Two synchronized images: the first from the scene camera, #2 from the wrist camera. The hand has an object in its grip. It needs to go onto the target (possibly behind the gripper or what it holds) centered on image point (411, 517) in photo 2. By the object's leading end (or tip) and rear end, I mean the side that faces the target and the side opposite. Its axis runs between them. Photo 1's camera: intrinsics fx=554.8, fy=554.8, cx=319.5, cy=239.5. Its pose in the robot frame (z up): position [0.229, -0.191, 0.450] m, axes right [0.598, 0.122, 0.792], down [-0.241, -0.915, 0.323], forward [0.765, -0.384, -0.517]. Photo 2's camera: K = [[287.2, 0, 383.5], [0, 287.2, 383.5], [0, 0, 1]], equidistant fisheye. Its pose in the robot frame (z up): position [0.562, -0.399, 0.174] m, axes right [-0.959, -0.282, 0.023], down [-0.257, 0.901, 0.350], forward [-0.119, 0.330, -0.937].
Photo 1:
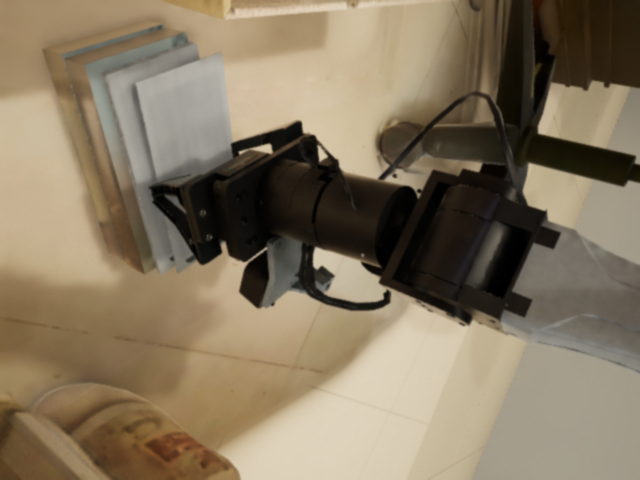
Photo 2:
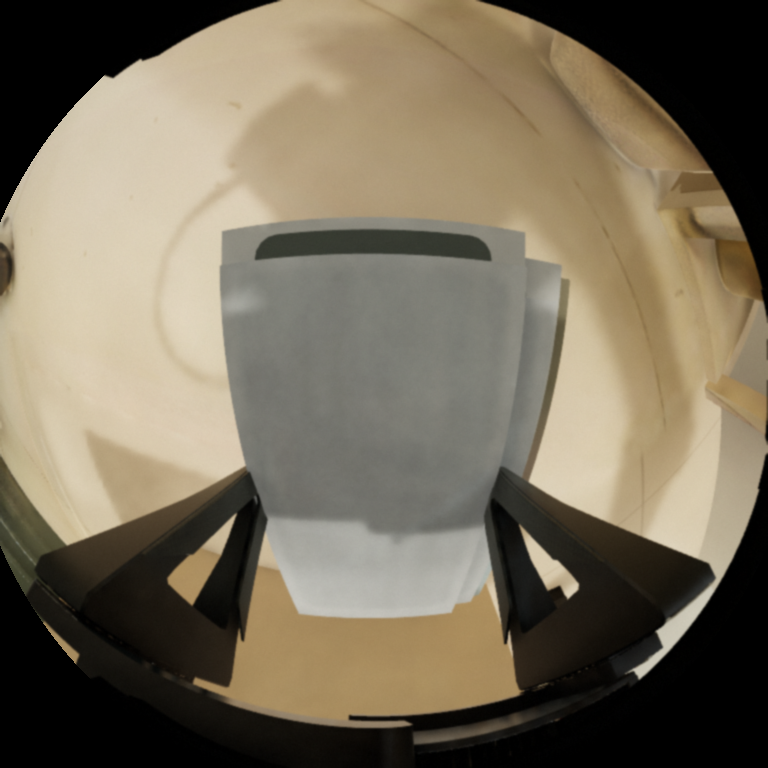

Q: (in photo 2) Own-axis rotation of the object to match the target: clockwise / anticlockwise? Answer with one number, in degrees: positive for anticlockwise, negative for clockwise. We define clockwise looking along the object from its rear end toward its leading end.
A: 1
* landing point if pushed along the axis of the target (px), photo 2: (373, 497)
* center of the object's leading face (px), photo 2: (373, 507)
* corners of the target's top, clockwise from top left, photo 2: (266, 270), (559, 279), (471, 602), (329, 609)

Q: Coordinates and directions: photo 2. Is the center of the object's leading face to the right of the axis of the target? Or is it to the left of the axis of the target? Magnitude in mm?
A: left, 13 mm

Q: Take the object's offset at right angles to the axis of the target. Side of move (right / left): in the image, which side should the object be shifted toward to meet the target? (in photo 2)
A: Right
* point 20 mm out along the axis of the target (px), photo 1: (195, 169)
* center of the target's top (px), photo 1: (178, 162)
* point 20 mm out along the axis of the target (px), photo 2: (416, 558)

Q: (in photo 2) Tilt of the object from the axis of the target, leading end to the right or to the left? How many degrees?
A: left, 1°
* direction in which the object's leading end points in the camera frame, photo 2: [-0.03, -0.32, 0.95]

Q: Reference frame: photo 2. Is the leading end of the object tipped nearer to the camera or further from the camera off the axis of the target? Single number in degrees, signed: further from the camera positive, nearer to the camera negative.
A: 2

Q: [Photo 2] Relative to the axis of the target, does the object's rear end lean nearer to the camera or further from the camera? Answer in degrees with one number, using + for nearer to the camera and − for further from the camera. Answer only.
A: 2

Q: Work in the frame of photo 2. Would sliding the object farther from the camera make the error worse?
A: No
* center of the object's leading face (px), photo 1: (197, 169)
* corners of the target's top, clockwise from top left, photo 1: (106, 75), (198, 42), (230, 225), (161, 270)
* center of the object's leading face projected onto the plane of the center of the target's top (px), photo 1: (193, 167)

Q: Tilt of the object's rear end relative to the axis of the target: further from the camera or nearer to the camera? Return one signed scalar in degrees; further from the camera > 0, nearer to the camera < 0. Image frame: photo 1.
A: 1
